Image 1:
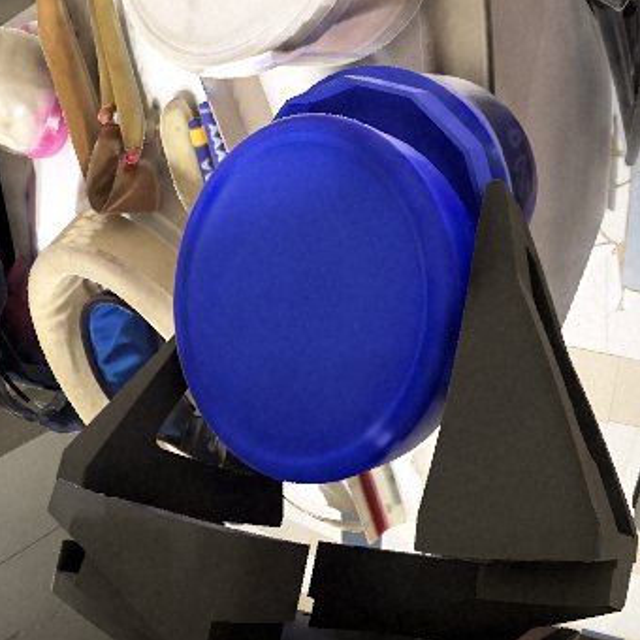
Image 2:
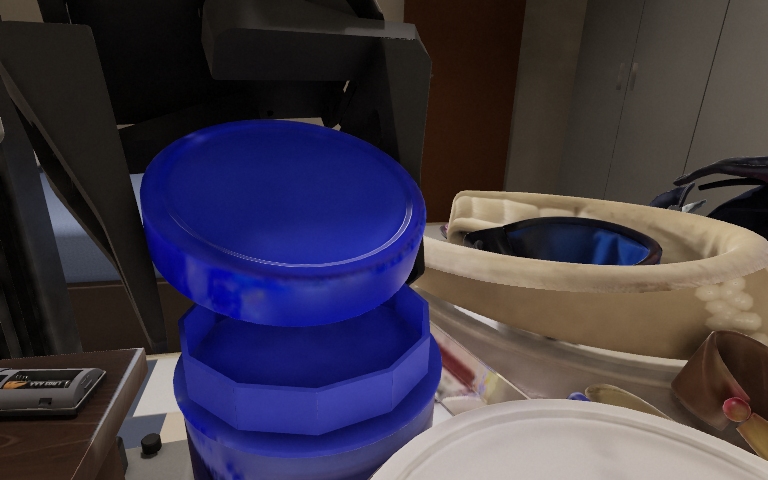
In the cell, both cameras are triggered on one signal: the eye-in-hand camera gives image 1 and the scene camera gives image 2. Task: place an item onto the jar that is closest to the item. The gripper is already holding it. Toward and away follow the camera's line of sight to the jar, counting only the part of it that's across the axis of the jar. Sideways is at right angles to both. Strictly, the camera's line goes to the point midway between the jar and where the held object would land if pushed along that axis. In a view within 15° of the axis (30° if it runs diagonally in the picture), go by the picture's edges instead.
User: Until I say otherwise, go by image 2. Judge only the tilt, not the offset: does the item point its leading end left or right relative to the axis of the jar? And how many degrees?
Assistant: 6.7° left

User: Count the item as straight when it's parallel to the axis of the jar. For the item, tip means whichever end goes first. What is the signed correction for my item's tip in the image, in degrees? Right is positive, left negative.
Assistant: 6.7°

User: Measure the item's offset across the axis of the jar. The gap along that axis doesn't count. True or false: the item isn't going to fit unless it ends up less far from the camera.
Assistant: True

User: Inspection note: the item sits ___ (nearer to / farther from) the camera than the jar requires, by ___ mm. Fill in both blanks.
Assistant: Farther from, 13.3 mm

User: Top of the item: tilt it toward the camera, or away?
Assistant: Away
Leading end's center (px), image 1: [323, 299]
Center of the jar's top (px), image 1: [352, 217]
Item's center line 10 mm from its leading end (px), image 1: [293, 299]
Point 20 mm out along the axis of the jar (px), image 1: [307, 237]
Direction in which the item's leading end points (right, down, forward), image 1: [0.71, 0.04, 0.71]
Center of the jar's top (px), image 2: [310, 310]
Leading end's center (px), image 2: [291, 224]
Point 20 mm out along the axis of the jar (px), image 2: [308, 244]
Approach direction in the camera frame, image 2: [-0.03, 0.94, 0.35]
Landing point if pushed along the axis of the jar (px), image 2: [294, 290]
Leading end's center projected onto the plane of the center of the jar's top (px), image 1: [369, 270]
